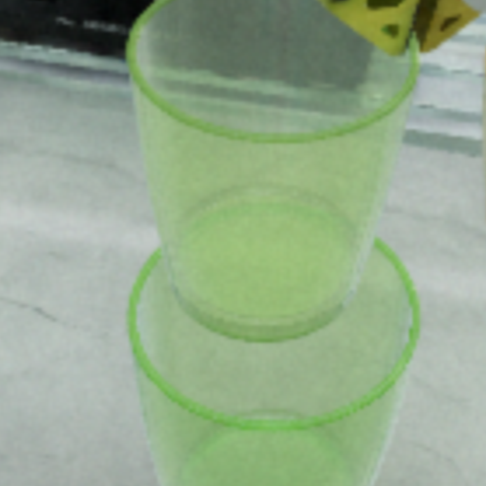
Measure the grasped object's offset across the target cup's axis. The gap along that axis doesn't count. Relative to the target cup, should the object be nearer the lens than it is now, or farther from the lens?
Nearer

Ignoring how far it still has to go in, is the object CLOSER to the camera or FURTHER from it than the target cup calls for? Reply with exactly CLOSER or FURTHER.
FURTHER

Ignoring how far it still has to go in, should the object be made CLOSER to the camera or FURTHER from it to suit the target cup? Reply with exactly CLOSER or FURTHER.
CLOSER

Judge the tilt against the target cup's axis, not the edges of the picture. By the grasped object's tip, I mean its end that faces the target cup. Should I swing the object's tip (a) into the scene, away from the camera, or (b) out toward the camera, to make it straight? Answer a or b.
a

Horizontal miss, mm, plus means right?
-3.6 mm

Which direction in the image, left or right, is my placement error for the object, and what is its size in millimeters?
Left, 3.6 mm
